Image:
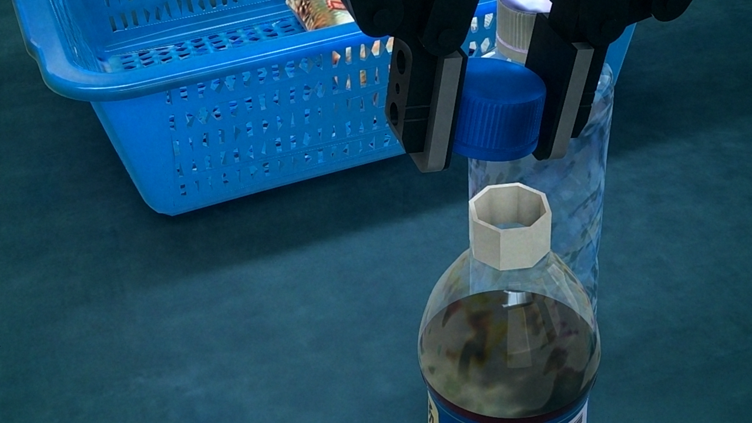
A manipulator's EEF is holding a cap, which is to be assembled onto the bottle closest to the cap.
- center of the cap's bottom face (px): [483, 135]
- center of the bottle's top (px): [509, 207]
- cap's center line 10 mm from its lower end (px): [489, 103]
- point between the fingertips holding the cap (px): [484, 130]
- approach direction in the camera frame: [0.06, 0.79, 0.61]
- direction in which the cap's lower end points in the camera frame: [-0.11, 0.84, 0.53]
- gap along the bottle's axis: 29 mm
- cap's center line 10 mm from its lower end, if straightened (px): [483, 105]
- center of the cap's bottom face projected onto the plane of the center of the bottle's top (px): [484, 214]
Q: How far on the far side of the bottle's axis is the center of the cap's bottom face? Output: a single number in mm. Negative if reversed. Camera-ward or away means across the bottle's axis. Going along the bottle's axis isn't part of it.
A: -4
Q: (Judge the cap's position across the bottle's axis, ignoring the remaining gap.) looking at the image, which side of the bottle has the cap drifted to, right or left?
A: left
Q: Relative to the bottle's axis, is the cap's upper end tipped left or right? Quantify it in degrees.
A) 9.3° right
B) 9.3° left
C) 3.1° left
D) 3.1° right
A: A
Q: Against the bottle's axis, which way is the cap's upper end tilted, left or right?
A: right
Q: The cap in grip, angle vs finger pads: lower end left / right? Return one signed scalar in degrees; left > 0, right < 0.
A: 0.7
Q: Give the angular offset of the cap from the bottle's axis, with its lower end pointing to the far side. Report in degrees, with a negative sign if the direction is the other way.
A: -6.2
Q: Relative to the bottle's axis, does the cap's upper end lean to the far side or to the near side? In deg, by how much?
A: 6.2° to the far side
